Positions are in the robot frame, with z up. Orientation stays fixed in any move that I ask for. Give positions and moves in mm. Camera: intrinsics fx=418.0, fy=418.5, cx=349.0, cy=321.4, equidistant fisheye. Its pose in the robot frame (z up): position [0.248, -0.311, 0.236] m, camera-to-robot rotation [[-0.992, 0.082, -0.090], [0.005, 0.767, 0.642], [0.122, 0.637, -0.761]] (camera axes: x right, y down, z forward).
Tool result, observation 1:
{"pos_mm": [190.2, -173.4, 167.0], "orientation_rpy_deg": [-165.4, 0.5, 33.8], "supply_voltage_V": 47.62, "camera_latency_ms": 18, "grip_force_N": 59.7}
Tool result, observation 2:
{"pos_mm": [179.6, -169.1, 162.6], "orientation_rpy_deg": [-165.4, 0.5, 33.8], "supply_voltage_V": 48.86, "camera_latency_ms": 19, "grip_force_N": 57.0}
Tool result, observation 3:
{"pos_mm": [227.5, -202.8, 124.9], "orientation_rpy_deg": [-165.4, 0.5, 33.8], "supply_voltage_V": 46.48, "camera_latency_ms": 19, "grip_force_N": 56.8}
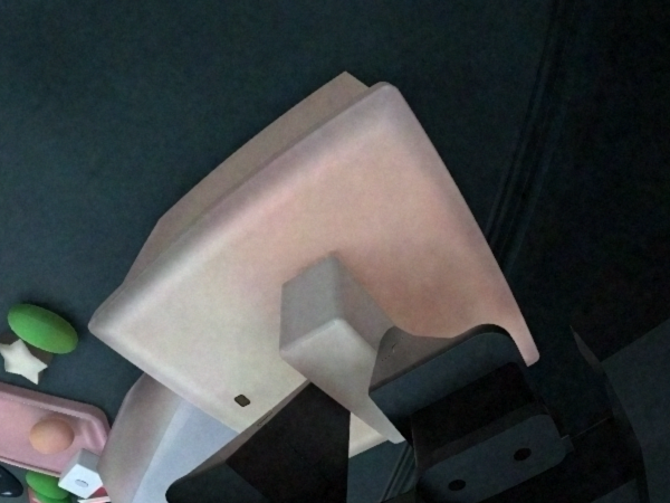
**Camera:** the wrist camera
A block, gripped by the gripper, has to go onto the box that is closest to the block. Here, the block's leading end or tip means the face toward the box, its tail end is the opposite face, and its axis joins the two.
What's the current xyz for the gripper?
[227.5, -202.8, 124.9]
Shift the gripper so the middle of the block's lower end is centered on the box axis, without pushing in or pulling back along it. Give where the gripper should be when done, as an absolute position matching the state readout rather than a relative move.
[237.7, -187.8, 124.9]
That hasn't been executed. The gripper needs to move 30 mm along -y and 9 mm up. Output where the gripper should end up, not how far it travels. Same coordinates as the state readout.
[227.5, -232.8, 133.9]
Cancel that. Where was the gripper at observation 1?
[190.2, -173.4, 167.0]
